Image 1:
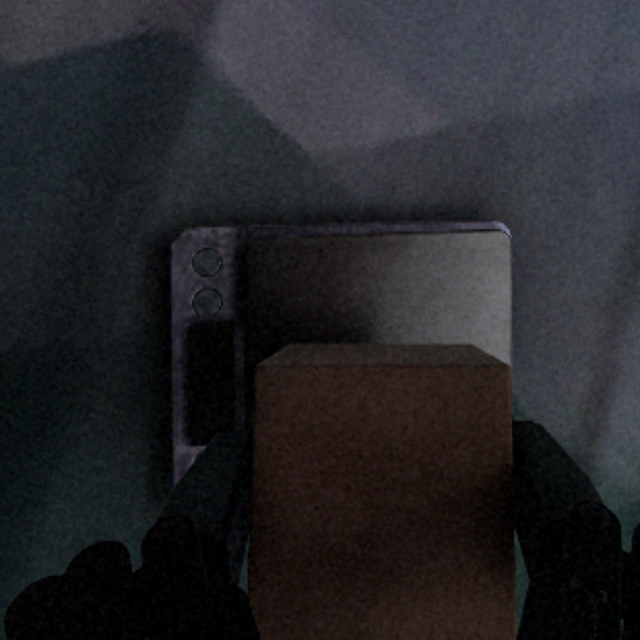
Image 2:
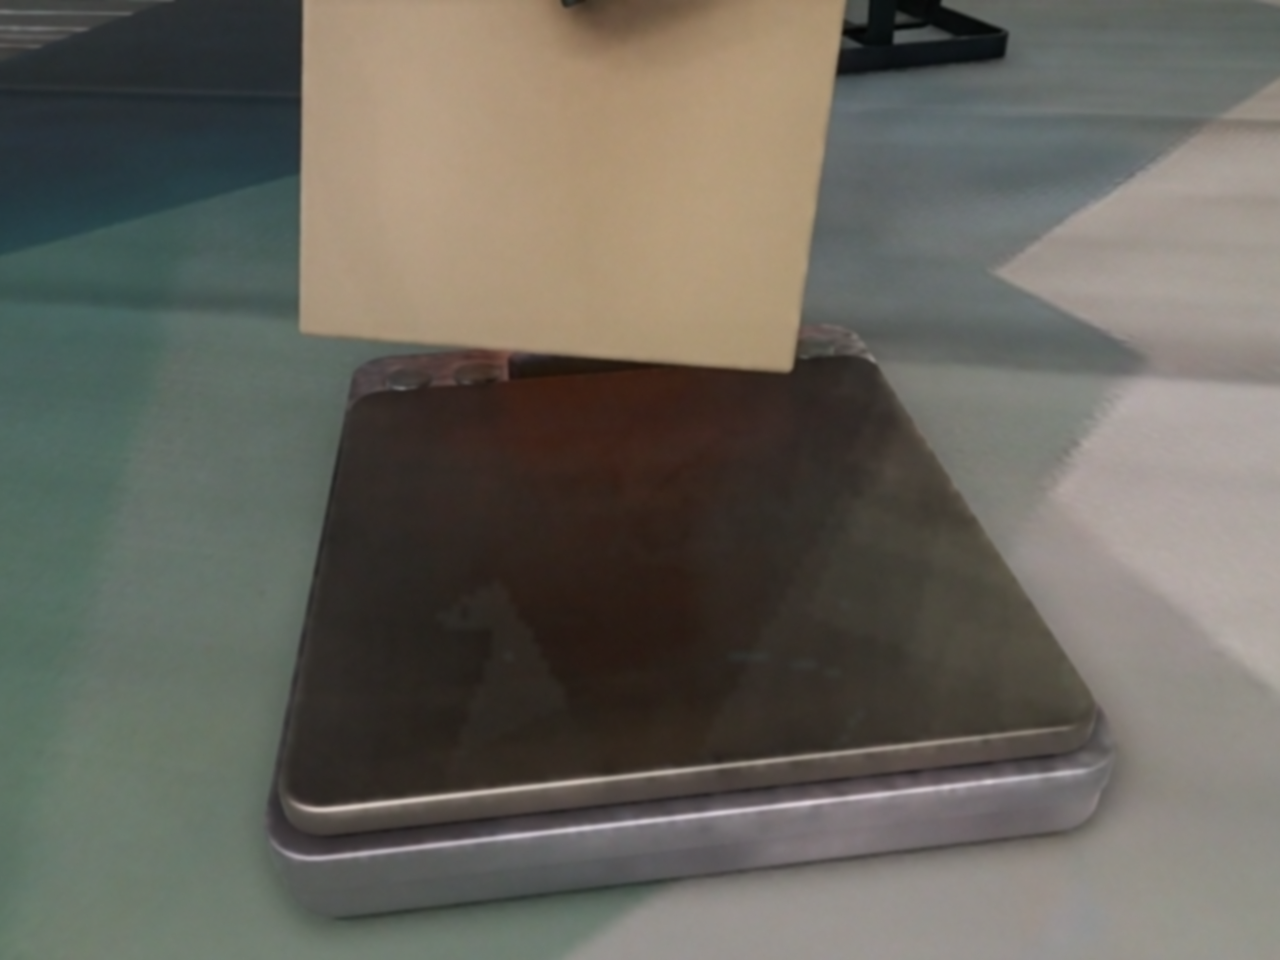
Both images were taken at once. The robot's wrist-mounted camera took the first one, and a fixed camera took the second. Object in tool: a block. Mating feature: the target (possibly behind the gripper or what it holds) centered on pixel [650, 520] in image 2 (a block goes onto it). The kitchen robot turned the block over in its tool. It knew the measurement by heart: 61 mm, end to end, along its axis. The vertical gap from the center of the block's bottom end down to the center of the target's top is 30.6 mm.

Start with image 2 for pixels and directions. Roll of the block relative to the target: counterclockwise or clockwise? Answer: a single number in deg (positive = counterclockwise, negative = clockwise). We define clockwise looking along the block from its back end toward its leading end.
-2

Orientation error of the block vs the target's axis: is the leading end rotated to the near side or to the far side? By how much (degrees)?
Near side, 16 degrees

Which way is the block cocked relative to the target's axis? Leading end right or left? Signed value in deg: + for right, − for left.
-8

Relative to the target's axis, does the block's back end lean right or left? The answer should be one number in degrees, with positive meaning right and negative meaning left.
8

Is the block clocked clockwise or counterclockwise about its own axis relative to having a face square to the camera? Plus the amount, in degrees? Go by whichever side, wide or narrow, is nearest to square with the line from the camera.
Counterclockwise, 2 degrees

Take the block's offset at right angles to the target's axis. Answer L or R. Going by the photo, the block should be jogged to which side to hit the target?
R

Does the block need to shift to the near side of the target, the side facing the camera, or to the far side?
near
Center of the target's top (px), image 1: (387, 371)
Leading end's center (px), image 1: (380, 441)
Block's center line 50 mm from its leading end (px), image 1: (383, 489)
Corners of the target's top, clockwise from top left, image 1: (242, 236), (513, 228), (514, 489), (245, 532)
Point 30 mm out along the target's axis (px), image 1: (414, 396)
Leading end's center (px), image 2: (548, 314)
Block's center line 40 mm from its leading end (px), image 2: (570, 21)
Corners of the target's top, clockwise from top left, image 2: (350, 389), (872, 347), (1118, 725), (264, 821)
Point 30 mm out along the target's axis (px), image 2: (646, 345)
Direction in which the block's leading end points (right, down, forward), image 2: [-0.10, 0.95, 0.30]
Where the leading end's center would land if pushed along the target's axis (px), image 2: (562, 487)
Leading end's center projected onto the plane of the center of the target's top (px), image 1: (357, 410)

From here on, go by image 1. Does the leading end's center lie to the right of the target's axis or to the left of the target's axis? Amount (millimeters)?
Left, 11.2 mm
